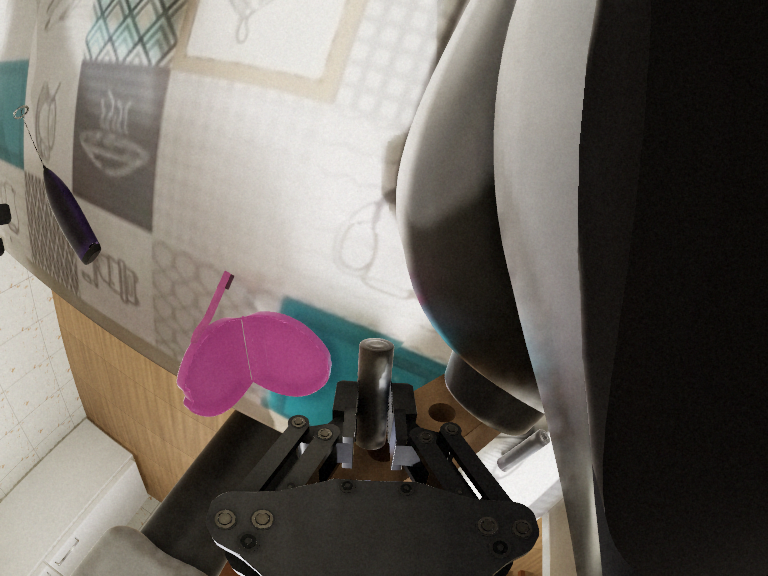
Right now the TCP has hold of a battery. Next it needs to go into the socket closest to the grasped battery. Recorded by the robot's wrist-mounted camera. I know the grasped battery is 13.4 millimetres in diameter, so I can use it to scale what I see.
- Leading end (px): (369, 443)
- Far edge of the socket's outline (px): (383, 438)
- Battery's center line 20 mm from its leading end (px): (372, 405)
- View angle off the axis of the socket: 40 degrees
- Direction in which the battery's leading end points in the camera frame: [-0.07, 0.97, 0.24]
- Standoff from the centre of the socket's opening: 0.66 cm
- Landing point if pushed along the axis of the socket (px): (369, 452)
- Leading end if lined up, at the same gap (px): (383, 440)
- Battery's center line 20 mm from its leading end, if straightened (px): (371, 411)

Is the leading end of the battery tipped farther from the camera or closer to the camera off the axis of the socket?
Closer

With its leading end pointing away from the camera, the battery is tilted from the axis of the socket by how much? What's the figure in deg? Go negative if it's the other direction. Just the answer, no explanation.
-11

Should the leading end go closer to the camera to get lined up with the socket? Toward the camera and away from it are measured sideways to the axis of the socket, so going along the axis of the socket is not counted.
No

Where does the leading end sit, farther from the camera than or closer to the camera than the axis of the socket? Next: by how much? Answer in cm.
0.23 cm closer
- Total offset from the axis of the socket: 0.65 cm
